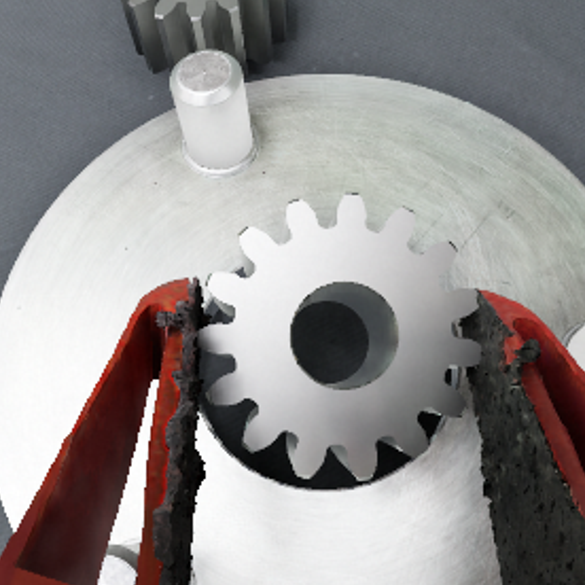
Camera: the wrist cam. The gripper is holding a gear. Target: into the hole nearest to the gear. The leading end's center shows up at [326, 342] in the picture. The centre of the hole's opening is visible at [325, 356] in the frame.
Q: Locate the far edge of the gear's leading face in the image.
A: [334, 227]
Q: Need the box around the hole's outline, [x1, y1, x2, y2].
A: [193, 237, 458, 490]
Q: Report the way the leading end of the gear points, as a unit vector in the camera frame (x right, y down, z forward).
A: [-0.02, 0.34, 0.94]
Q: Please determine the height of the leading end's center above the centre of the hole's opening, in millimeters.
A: 7.7
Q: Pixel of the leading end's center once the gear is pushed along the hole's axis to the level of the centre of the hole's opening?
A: [326, 354]
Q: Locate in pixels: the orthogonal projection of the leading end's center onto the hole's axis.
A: [326, 344]
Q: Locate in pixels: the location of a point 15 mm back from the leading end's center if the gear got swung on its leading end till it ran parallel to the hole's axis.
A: [327, 314]
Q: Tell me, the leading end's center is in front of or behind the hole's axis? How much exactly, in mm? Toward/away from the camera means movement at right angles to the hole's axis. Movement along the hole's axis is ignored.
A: 0.5 mm behind
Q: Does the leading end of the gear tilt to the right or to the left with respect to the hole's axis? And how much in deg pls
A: 6° left
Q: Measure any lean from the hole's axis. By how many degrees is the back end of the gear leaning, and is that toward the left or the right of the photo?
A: 6°, toward the right.
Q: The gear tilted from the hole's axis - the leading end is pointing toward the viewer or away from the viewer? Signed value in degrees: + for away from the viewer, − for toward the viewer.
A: +15
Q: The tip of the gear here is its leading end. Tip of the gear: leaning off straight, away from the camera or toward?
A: Away
